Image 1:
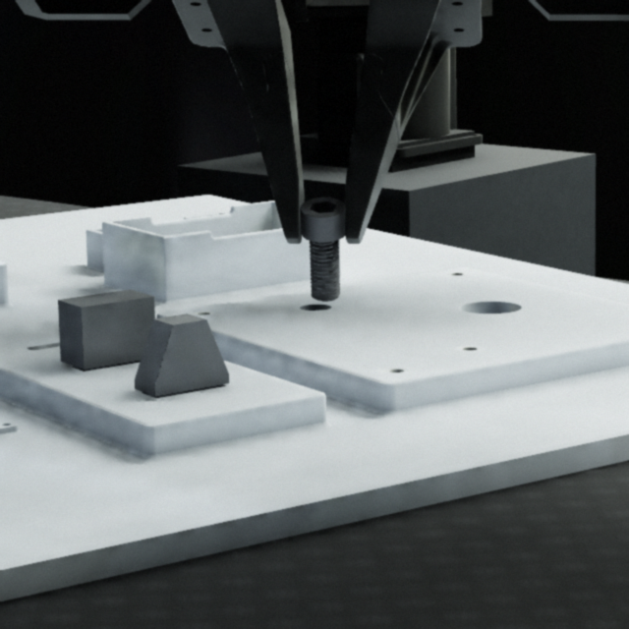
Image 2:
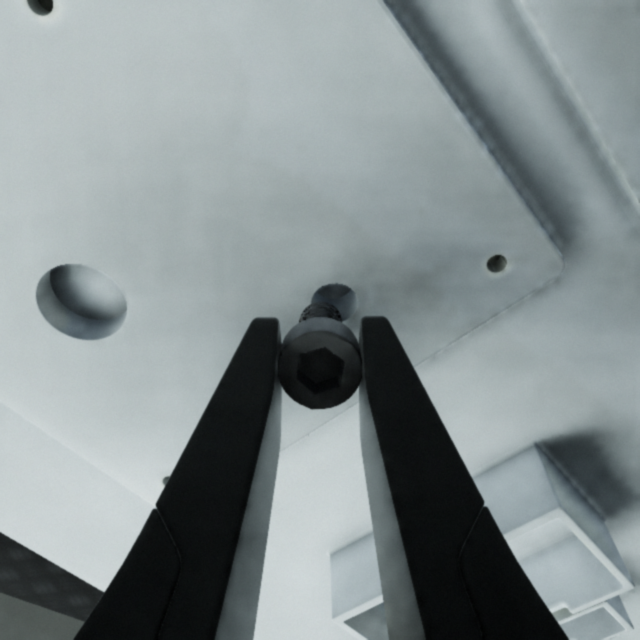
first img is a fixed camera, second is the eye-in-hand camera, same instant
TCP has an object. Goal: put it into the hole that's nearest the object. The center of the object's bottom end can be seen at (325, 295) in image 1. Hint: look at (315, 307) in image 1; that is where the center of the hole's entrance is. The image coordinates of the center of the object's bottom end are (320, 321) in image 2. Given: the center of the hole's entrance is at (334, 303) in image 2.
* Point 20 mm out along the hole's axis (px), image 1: (314, 237)
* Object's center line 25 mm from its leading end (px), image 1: (323, 216)
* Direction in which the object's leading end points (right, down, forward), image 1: [0.03, 0.87, 0.49]
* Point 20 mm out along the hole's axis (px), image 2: (338, 365)
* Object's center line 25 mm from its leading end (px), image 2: (320, 364)
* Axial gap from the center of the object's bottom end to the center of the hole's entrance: 2.9 mm
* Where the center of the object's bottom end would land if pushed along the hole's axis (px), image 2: (320, 313)
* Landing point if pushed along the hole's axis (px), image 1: (325, 305)

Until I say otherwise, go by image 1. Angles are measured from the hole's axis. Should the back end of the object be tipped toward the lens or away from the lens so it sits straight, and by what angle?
Away from the lens, 18°

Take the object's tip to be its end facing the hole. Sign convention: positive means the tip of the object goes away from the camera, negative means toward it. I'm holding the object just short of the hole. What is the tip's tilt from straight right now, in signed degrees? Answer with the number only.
18

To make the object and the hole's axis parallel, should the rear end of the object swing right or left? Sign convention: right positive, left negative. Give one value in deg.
+1

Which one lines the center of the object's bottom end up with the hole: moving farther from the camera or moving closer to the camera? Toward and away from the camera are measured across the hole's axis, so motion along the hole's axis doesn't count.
Closer

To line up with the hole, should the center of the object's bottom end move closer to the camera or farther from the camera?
Closer

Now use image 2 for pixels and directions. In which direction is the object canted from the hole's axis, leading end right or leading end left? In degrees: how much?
0°
